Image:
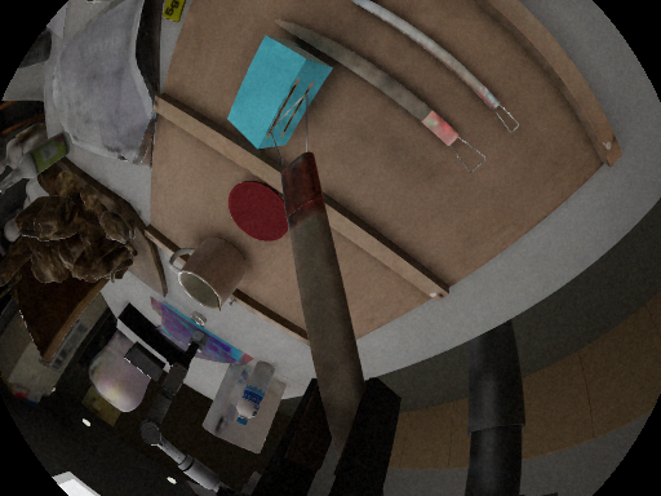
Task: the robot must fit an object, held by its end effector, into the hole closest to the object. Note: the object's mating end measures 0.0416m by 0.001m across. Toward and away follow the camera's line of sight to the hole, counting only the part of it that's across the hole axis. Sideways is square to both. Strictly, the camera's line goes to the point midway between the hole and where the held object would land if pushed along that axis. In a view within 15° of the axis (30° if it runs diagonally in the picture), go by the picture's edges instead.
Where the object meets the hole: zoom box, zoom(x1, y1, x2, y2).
zoom(210, 10, 540, 340)
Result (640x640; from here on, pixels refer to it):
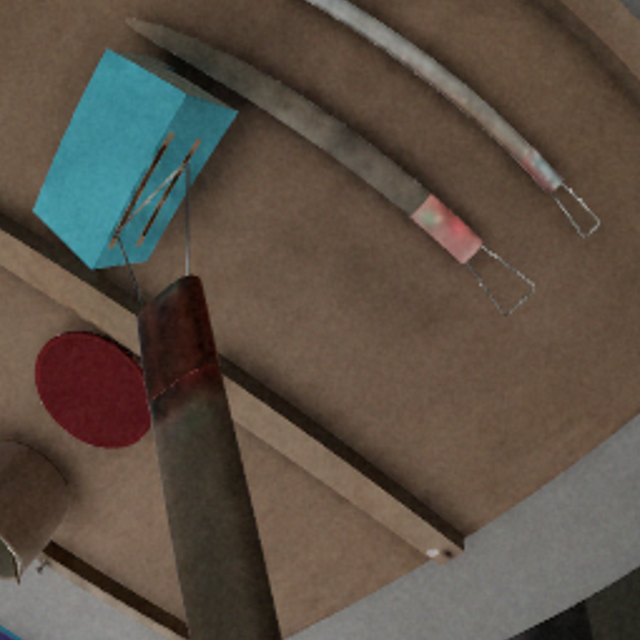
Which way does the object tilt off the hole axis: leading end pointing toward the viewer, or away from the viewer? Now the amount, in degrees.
Away, 22 deg
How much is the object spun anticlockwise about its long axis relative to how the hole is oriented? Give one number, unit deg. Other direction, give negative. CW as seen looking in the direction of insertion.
-5
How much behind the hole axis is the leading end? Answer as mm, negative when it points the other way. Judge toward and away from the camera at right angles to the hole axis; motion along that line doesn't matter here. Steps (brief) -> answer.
Leading end at (149, 196), hole at (138, 192)
Gap along the axis ≈ 7.1 mm
Pushed straight in, it lands at (137, 187)
Its miss has a component of 4.5 px toward the viewer
Scale that way ≈ 1.51 px/mm
Offset = 4.5 / 1.51 = 3.0 mm
=> -3.0
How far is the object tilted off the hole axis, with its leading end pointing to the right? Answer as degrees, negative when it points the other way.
25
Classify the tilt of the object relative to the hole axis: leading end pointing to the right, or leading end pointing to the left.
Right
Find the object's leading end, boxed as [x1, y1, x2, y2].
[116, 159, 187, 231]
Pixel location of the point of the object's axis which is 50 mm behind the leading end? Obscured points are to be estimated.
(168, 303)
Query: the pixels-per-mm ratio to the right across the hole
2.7
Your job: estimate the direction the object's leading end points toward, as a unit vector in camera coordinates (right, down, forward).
[-0.21, -0.94, 0.27]
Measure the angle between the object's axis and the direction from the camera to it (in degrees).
41 deg
